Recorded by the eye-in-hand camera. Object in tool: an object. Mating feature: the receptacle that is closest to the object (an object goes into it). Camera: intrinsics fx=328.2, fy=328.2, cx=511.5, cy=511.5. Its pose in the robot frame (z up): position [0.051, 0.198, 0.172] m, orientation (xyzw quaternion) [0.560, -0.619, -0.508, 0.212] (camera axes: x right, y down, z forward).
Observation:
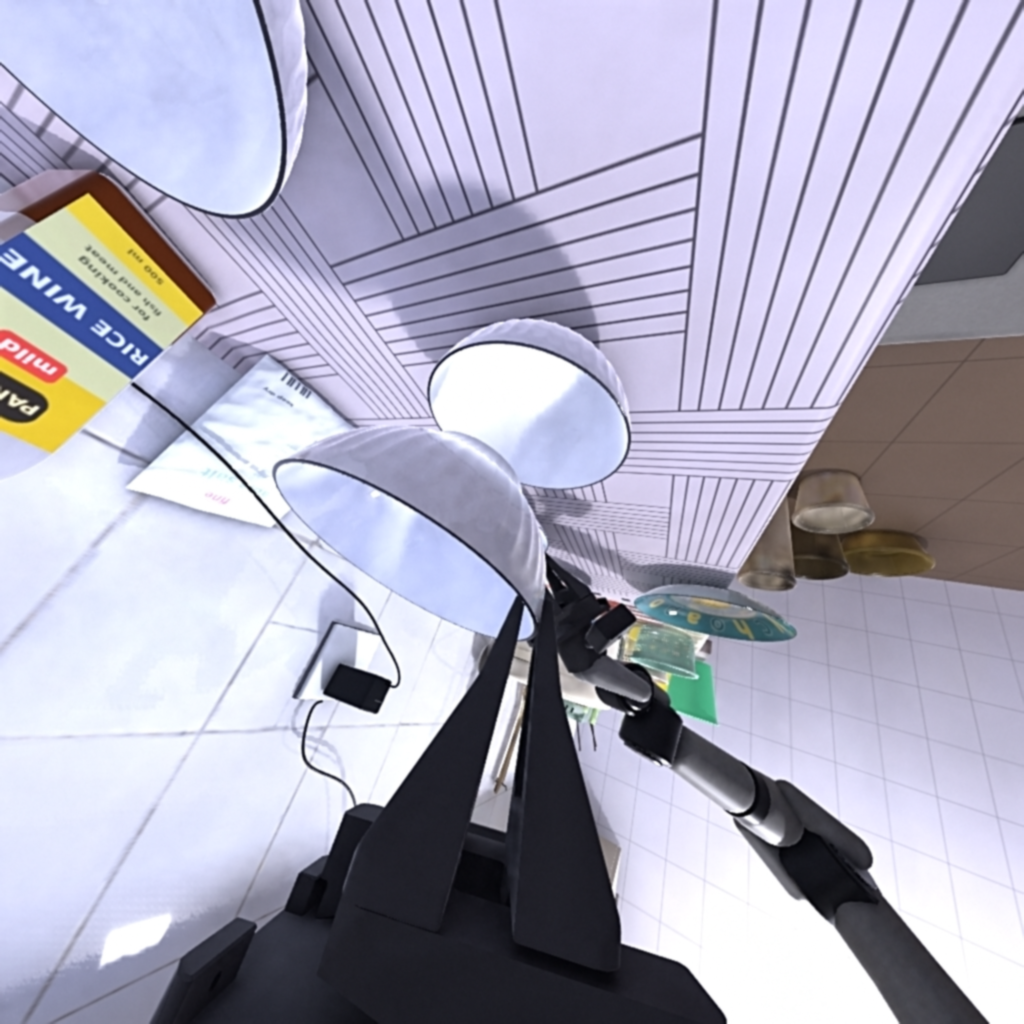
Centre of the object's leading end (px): [472, 476]
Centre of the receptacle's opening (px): [523, 434]
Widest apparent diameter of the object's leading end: 114 px
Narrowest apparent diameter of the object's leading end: 61 px
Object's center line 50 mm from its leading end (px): [413, 558]
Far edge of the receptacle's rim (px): [503, 476]
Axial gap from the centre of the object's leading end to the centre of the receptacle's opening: 41 mm
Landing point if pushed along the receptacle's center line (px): [498, 414]
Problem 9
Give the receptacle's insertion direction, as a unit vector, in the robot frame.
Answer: [0.00, 0.00, -1.00]
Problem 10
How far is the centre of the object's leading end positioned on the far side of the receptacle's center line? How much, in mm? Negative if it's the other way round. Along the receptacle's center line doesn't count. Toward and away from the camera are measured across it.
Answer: -8
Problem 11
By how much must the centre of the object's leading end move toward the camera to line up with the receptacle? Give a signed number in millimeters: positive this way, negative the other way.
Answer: -8
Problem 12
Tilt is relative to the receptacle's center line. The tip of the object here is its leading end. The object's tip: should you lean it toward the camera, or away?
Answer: toward
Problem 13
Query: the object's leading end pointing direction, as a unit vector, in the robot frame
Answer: [-0.20, -0.08, -0.98]
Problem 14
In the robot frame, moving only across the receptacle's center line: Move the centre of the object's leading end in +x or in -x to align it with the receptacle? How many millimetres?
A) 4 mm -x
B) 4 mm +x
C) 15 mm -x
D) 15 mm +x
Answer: C
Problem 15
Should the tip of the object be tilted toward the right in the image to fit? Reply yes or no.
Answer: no
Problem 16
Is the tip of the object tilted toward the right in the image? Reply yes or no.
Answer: yes
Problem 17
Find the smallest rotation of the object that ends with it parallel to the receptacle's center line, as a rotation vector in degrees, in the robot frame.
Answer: [5, -11, 0]
